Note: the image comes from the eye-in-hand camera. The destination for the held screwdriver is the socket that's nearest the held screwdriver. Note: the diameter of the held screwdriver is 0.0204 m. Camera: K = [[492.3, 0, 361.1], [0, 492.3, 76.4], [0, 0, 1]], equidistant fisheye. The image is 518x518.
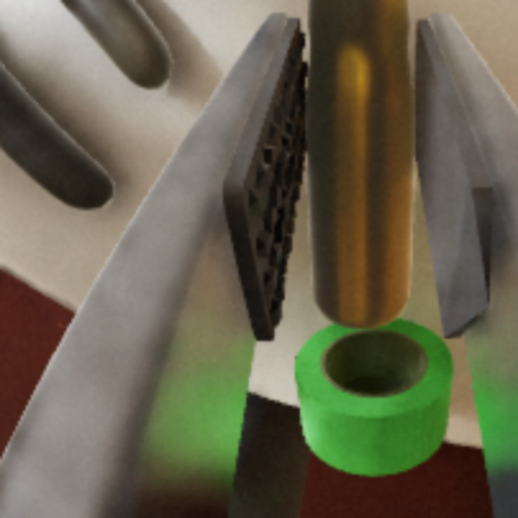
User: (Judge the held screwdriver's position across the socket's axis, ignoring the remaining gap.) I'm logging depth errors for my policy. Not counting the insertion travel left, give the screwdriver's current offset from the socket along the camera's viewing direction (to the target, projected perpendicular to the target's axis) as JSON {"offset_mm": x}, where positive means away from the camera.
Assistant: {"offset_mm": 5.2}

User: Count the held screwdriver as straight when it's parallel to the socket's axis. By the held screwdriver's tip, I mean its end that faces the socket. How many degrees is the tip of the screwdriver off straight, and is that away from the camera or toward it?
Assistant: 2°, toward the camera

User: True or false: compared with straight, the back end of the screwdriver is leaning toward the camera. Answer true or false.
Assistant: false

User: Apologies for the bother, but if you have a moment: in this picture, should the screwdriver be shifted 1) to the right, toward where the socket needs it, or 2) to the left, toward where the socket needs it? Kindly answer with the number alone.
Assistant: 1
